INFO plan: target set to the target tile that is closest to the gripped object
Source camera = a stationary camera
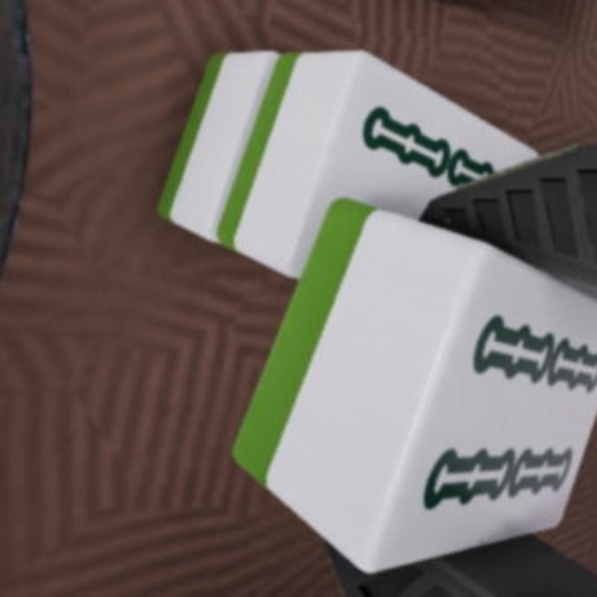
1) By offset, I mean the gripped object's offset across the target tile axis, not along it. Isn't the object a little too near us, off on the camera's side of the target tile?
Yes

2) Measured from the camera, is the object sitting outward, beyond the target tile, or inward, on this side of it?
Inward

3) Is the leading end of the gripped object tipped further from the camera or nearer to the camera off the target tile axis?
nearer

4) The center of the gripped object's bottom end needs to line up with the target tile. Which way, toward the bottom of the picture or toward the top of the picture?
up

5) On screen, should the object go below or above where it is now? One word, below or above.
above

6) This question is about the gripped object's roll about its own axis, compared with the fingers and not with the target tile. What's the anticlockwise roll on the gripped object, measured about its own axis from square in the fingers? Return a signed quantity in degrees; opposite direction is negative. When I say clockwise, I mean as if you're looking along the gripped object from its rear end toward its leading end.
1

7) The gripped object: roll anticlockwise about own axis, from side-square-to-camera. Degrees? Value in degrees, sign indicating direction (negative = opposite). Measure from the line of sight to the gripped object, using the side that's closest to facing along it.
9

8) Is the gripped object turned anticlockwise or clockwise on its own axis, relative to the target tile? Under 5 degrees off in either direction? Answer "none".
none

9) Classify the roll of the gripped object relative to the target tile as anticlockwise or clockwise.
clockwise

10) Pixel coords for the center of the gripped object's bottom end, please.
(394, 345)

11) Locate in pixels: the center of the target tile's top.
(435, 204)

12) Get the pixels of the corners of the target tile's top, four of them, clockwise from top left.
(360, 43), (546, 153), (492, 326), (280, 276)

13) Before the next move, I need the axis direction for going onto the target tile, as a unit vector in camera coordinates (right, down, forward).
[-0.65, -0.14, 0.75]

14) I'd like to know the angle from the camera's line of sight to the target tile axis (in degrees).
44 degrees

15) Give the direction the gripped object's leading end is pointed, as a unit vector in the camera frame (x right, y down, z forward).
[-0.73, -0.21, 0.65]

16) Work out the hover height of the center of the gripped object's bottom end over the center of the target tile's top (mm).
5.3 mm

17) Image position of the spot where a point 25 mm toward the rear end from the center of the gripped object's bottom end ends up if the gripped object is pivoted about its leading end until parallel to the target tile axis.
(518, 410)

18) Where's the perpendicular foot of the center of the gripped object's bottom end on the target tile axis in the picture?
(457, 210)

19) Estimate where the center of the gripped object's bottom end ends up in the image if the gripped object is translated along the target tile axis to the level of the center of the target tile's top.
(373, 334)
